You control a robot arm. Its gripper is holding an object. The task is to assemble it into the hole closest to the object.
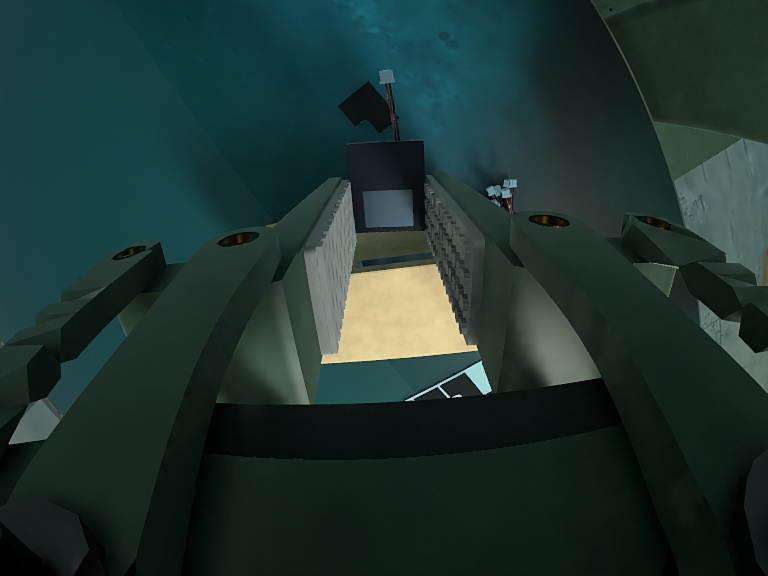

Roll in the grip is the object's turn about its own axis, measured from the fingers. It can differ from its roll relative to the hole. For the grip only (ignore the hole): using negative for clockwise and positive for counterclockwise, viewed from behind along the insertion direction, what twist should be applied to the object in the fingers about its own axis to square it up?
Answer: 4.9°
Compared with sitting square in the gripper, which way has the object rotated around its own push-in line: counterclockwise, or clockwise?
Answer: It has rotated clockwise, by 4.9 degrees.
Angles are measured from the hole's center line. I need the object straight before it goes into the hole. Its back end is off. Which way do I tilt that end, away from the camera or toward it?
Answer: Away from the camera.
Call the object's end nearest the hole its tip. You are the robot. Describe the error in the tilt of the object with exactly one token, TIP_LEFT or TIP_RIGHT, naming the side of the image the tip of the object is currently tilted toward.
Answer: TIP_LEFT
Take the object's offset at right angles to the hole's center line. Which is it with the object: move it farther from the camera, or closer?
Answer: Move it farther from the camera, 3 mm.
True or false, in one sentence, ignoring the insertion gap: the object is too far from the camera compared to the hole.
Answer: False, it is not too far from the camera.
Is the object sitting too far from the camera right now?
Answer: No
